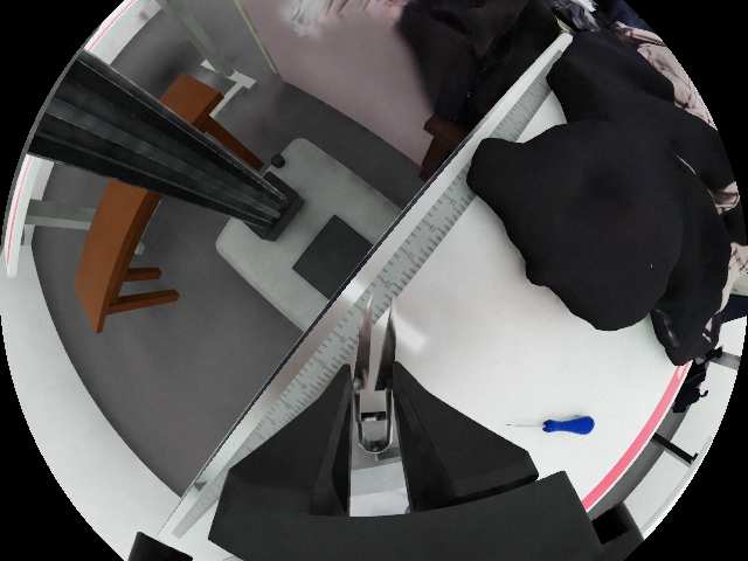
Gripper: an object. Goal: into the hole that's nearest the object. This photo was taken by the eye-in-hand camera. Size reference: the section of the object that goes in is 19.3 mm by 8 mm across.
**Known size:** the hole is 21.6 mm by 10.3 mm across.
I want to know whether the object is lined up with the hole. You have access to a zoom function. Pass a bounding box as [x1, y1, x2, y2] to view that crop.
[290, 360, 420, 490]
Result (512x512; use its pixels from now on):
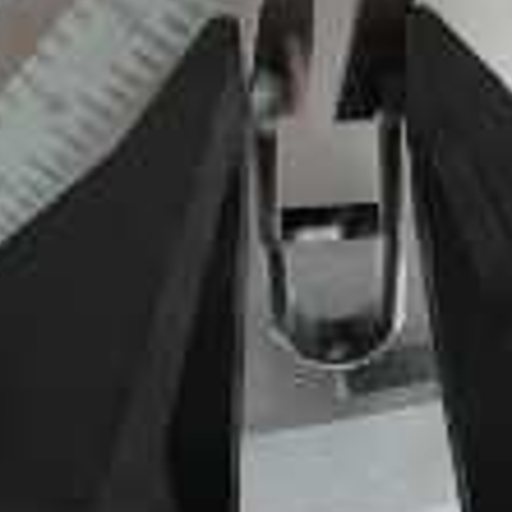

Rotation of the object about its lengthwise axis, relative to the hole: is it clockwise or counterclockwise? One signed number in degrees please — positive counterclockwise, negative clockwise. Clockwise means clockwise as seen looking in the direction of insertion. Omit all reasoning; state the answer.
+1

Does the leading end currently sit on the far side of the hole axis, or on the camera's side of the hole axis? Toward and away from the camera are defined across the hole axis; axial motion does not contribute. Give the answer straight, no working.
far side

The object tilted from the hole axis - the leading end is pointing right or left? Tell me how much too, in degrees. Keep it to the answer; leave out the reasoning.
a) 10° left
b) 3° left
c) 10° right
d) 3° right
a

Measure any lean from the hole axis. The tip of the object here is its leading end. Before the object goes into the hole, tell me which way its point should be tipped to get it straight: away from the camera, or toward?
Toward

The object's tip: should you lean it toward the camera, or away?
toward

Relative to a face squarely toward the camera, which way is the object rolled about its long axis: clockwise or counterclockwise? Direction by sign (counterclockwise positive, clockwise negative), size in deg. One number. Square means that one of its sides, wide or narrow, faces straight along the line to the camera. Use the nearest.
+3

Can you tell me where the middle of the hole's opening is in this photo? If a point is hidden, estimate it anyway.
(401, 366)

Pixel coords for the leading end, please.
(336, 348)

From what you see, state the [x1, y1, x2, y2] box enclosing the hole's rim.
[335, 332, 470, 399]

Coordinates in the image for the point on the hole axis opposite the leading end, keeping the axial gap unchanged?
(394, 347)

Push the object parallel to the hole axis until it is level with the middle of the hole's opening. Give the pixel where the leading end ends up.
(343, 367)
